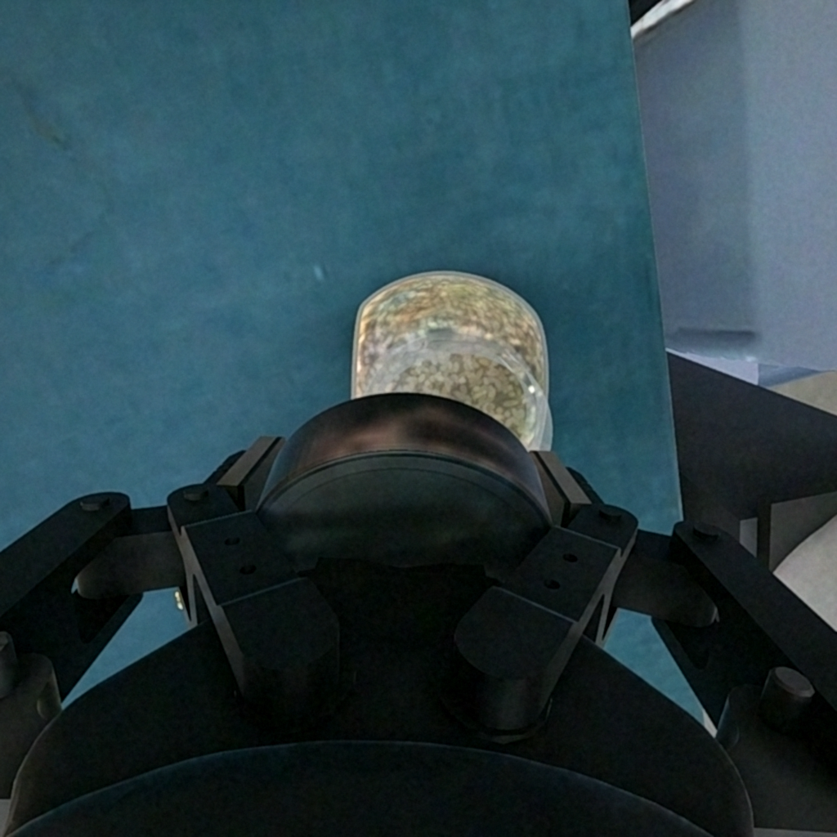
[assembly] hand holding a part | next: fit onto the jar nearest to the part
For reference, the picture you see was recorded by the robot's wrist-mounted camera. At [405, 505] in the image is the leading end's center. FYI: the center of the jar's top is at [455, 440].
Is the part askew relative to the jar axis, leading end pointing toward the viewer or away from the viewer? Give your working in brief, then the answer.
Leading end at [405, 505]
10 mm back along its center line: [403, 536]
If it were straight, that would be at [405, 528]
The difference has a component of 9.4 px away from the viewer
At about 3.84 px/mm, that's 9.4 / 3.84 = 2.4 mm
Its rear end leans asin(2.4 / 10) = 14° that way, so its leading end points toward the viewer
Answer: Toward

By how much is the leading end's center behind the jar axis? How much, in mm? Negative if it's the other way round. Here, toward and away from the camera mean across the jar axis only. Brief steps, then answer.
Leading end at [405, 505], jar at [455, 440]
Gap along the axis ≈ 34.5 mm
Pushed straight on, it lands at [405, 450]
Its miss has a component of 4.6 px away from the viewer
Scale that way ≈ 2.97 px/mm
Offset = 4.6 / 2.97 = 1.5 mm
Answer: 1.5

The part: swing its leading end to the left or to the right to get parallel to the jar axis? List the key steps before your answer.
Leading end at [405, 505]
10 mm back along its center line: [403, 536]
If it were straight, that would be at [405, 528]
The difference has a component of 2.7 px to the left
At about 4.41 px/mm, that's 2.7 / 4.41 = 0.6 mm
Its rear end leans asin(0.6 / 10) = 3° that way, so its leading end points to the right
Answer: Left

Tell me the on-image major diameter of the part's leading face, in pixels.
271 px

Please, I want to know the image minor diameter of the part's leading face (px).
199 px

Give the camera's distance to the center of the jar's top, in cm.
15.0 cm

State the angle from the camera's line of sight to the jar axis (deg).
22°

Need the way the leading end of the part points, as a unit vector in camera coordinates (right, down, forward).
[0.01, -0.55, 0.83]

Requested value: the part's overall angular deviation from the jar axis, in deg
15°
